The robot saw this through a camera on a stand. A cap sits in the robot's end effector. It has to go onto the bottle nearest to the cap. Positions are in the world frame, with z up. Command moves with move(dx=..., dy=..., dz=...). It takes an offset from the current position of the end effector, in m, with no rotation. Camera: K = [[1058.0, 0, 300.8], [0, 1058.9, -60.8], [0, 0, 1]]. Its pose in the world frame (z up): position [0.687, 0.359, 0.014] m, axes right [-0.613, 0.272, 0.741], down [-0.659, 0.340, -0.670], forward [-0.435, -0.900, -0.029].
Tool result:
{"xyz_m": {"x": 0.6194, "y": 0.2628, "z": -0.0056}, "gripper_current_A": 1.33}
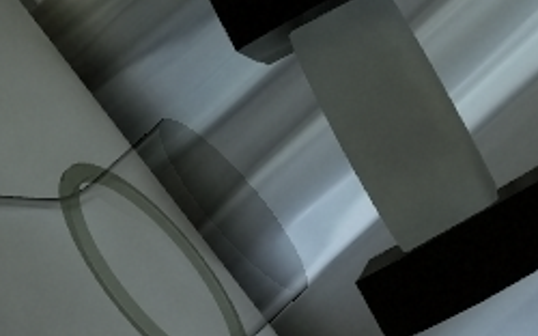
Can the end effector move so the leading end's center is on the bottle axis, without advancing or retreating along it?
move(dx=0.0086, dy=0.0068, dz=0.0000)
